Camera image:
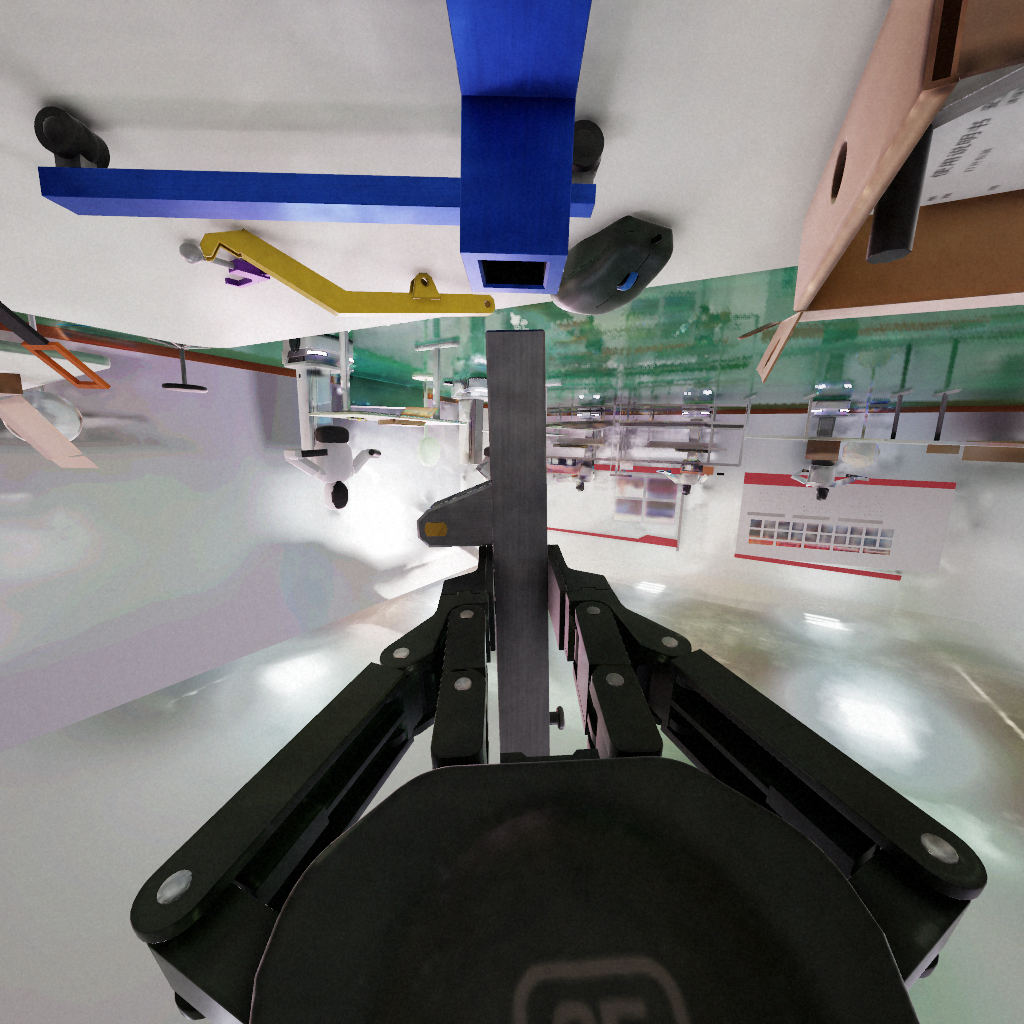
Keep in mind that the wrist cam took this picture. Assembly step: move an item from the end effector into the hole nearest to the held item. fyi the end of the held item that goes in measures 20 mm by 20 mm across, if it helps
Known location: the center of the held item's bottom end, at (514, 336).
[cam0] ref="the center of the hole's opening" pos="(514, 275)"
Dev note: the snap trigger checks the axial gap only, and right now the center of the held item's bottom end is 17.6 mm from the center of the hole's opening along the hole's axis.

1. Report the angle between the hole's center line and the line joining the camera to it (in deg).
69.3 degrees
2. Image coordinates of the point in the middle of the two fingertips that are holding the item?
(518, 566)
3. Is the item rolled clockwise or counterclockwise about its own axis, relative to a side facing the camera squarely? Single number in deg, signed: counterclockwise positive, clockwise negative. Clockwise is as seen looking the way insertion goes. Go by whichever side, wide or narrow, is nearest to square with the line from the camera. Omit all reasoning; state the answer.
-2.7
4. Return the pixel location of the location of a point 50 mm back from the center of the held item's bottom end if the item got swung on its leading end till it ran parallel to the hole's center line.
(509, 476)
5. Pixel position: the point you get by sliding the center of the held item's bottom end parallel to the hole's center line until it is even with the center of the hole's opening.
(515, 283)
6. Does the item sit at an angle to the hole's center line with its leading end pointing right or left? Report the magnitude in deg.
Left, 3.3 degrees
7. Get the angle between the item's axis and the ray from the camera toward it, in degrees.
76.6 degrees
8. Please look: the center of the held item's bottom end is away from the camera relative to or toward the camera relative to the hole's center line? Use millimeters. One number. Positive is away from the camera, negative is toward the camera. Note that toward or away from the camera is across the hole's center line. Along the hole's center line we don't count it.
7
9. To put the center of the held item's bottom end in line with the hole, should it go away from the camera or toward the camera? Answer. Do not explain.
Toward
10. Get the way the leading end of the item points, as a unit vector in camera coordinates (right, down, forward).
[-0.03, -0.98, -0.17]
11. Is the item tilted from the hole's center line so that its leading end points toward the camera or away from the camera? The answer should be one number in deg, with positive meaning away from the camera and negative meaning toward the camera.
-0.5
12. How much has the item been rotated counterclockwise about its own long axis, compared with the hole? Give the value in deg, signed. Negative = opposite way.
-2.9
